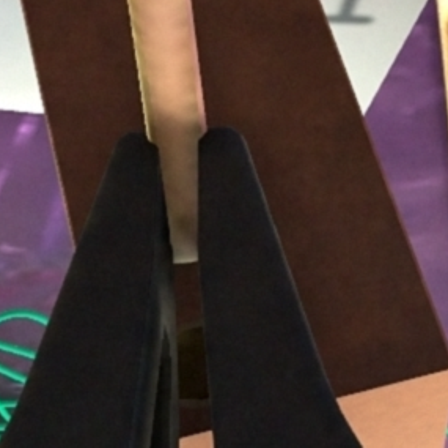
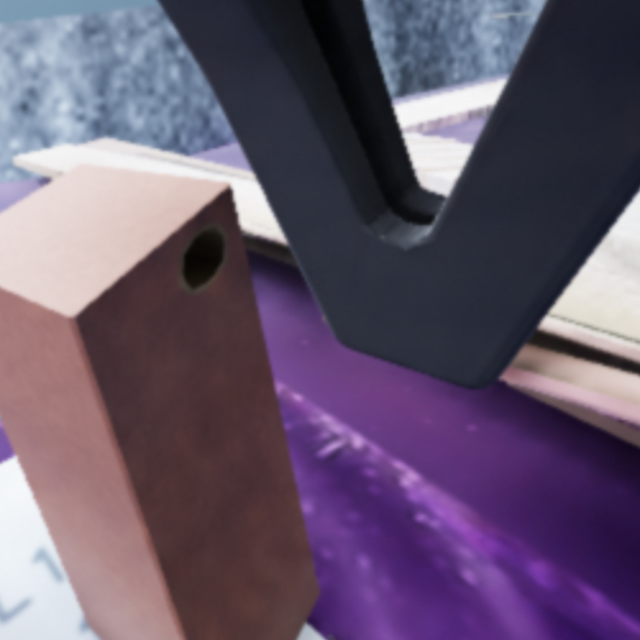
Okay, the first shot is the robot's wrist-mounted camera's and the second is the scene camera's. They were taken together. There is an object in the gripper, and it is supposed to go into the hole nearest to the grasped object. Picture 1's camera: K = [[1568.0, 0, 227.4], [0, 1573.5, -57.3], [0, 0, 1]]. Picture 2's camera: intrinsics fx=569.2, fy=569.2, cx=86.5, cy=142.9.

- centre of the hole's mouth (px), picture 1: (202, 362)
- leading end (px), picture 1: (192, 248)
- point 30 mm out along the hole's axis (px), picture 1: (187, 197)
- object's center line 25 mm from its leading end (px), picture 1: (168, 71)
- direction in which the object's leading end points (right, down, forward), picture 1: [0.06, 0.68, 0.73]
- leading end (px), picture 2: (332, 306)
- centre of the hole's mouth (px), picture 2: (204, 257)
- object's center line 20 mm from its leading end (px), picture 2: (549, 372)
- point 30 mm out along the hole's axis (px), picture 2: (449, 318)
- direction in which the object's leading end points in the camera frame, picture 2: [-0.70, -0.10, 0.71]
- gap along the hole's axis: 18 mm
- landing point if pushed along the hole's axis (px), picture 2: (205, 272)
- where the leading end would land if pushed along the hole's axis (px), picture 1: (200, 341)
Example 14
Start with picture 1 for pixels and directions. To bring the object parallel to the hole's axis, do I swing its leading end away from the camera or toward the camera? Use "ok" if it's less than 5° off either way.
ok
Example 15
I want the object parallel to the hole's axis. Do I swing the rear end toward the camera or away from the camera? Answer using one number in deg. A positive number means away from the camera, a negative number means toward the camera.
-3
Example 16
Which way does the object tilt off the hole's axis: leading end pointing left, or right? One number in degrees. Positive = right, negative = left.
2
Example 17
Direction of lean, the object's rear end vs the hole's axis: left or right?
left
